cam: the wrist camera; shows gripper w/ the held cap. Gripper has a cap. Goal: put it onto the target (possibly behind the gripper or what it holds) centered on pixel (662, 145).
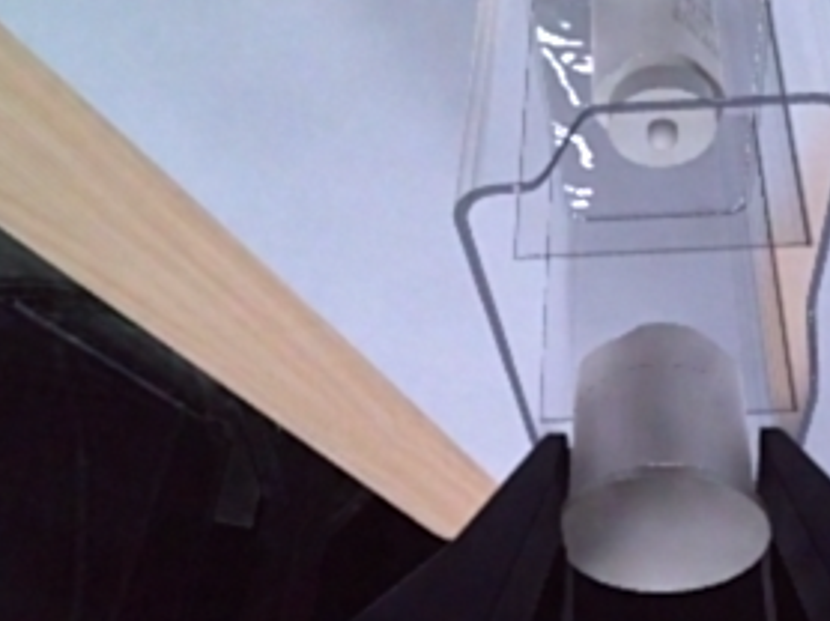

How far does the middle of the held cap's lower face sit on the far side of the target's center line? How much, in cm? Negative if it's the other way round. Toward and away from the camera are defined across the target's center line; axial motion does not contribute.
0.0
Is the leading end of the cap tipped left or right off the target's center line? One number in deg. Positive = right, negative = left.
0
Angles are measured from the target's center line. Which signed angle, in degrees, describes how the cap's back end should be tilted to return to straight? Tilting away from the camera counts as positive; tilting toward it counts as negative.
+13°
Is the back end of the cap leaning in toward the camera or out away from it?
toward
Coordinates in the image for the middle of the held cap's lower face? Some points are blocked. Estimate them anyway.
(658, 381)
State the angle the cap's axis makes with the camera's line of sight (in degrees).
48
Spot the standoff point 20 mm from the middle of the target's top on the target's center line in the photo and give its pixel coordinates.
(667, 235)
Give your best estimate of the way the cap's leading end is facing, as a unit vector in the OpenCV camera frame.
[0.00, -0.70, 0.72]
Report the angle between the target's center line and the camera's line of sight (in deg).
46
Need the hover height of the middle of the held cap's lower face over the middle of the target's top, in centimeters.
4.7
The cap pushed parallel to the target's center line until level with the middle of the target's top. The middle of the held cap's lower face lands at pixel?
(648, 147)
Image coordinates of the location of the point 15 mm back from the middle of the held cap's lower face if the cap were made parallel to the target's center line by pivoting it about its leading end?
(662, 477)
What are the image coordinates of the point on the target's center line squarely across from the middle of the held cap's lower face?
(675, 380)
